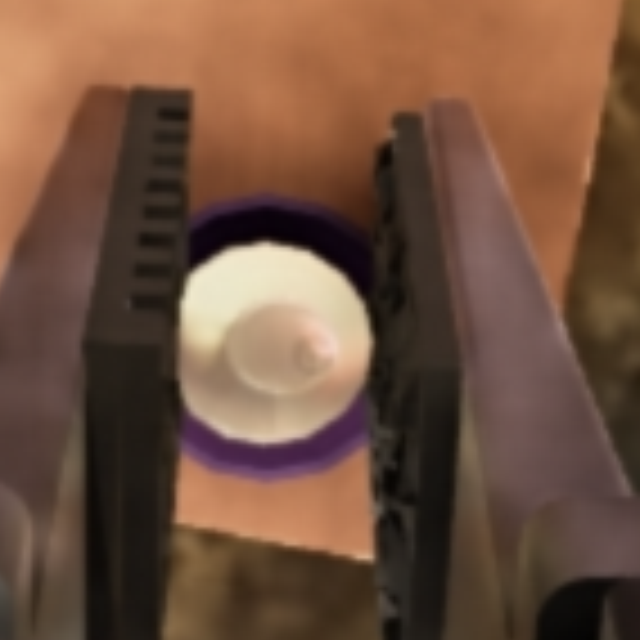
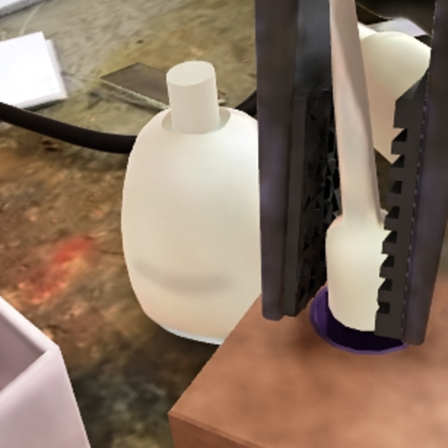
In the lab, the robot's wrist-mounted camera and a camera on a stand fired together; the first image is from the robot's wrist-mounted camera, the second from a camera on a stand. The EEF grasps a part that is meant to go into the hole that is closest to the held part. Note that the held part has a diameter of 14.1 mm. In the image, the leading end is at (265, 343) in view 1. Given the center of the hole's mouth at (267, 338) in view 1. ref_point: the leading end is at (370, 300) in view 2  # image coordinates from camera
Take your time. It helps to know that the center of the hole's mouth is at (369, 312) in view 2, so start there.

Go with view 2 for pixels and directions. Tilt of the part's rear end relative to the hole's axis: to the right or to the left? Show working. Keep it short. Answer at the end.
Leading end at (370, 300)
50 mm back along its center line: (349, 77)
If it were straight, that would be at (367, 58)
The difference has a component of 18.1 px to the left
At about 7.29 px/mm, that's 18.1 / 7.29 = 2.5 mm
Its rear end leans asin(2.5 / 50) = 3° that way, so its leading end points to the right
=> Left

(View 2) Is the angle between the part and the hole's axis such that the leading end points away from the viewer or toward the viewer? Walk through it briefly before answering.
Leading end at (370, 300)
50 mm back along its center line: (349, 77)
If it were straight, that would be at (367, 58)
The difference has a component of 15.5 px toward the viewer
At about 3.67 px/mm, that's 15.5 / 3.67 = 4.2 mm
Its rear end leans asin(4.2 / 50) = 5° that way, so its leading end points away from the viewer
=> Away

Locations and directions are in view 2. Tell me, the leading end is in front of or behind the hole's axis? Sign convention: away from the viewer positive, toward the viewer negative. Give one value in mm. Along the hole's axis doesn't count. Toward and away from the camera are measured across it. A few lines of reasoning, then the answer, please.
Leading end at (370, 300), hole at (369, 312)
Gap along the axis ≈ 3.1 mm
Pushed straight in, it lands at (370, 312)
Its miss has a component of 0.0 px toward the viewer
Scale that way ≈ 3.86 px/mm
Offset = 0.0 / 3.86 = 0.0 mm
=> 0.0

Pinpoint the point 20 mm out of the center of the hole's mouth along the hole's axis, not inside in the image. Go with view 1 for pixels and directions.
(265, 369)

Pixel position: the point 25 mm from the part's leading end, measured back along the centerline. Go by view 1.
(274, 345)

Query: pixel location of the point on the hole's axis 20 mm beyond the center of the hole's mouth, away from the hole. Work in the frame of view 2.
(368, 229)

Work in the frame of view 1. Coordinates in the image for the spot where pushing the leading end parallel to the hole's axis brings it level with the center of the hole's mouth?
(265, 339)

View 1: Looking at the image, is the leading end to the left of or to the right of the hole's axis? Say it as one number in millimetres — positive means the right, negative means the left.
-0.1
